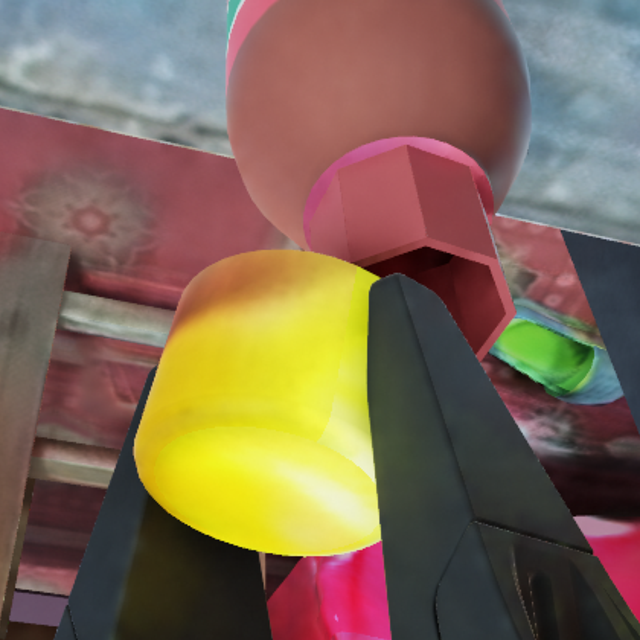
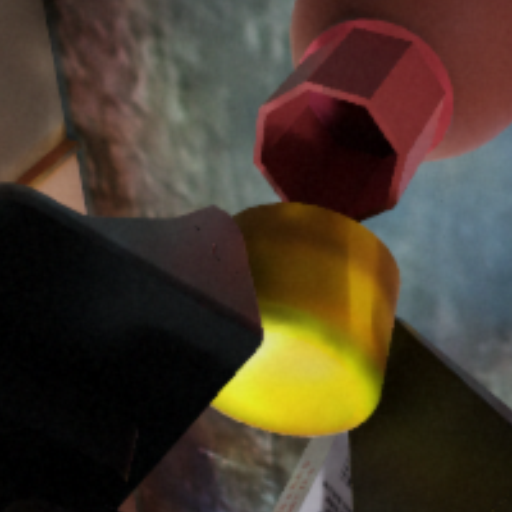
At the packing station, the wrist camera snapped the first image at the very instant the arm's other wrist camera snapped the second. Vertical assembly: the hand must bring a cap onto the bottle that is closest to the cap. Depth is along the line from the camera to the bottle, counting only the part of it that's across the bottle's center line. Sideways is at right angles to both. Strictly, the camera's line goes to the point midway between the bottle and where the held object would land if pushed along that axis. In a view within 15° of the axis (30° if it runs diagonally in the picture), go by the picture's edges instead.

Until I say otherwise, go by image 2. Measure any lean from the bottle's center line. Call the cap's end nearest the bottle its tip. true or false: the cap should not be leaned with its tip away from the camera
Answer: false
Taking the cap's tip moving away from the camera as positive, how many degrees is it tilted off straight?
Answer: -4°
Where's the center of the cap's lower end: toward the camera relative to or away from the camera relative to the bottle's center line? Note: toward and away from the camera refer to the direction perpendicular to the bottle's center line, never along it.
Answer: Away
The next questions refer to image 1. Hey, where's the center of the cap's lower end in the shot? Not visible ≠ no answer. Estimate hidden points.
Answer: (302, 327)
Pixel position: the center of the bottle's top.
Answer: (417, 316)
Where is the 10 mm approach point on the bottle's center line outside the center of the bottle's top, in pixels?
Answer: (427, 364)
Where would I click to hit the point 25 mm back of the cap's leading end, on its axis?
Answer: (269, 484)
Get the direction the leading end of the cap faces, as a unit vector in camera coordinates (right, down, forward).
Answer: [0.18, -0.76, 0.63]
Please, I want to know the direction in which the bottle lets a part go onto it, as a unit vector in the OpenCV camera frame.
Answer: [-0.02, -0.68, 0.73]
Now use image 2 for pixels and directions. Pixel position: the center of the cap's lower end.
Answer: (305, 263)
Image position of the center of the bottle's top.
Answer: (325, 158)
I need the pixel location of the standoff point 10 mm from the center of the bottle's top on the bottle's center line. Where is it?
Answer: (303, 188)
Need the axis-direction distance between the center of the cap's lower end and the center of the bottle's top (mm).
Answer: 7.5 mm
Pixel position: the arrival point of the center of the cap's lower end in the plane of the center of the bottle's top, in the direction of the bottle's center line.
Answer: (320, 240)
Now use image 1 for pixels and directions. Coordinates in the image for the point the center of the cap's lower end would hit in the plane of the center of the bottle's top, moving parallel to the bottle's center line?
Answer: (300, 291)
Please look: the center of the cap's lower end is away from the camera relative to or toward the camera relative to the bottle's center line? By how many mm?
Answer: Toward, 7.8 mm
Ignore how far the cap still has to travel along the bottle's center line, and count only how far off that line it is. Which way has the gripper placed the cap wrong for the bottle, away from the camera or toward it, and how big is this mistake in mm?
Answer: Toward the camera, 7.8 mm.
